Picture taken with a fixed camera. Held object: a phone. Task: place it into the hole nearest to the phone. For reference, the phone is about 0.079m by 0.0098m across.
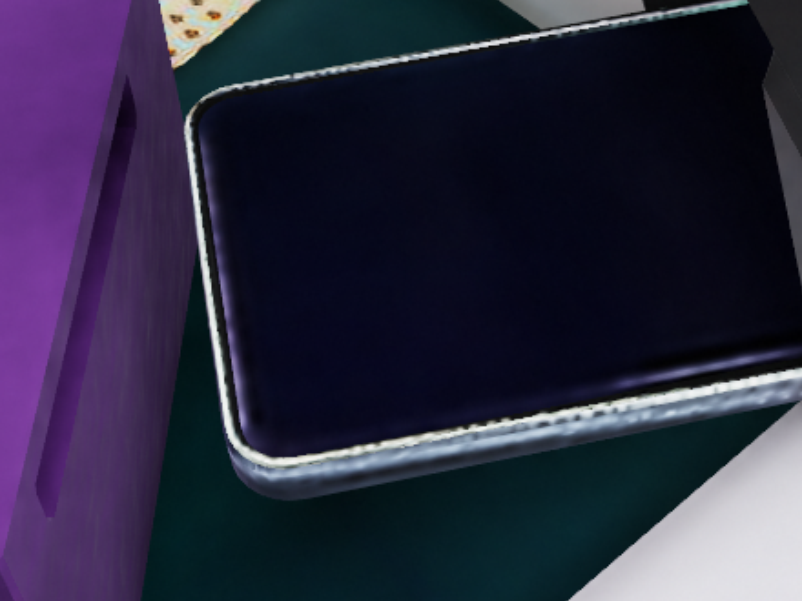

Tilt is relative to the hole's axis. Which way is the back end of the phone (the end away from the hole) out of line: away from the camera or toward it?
Away from the camera
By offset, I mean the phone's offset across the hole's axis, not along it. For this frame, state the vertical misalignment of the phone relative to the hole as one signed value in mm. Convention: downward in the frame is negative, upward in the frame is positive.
-0.7 mm
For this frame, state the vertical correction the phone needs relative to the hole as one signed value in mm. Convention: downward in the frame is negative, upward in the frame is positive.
+0.7 mm
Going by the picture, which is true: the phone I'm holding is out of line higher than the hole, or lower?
lower
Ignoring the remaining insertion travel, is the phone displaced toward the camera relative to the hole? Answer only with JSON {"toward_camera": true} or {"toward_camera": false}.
{"toward_camera": false}
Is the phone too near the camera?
No
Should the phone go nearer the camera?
Yes
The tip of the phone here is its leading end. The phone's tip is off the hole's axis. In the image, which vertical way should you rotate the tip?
Up
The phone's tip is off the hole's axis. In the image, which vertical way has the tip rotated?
Down
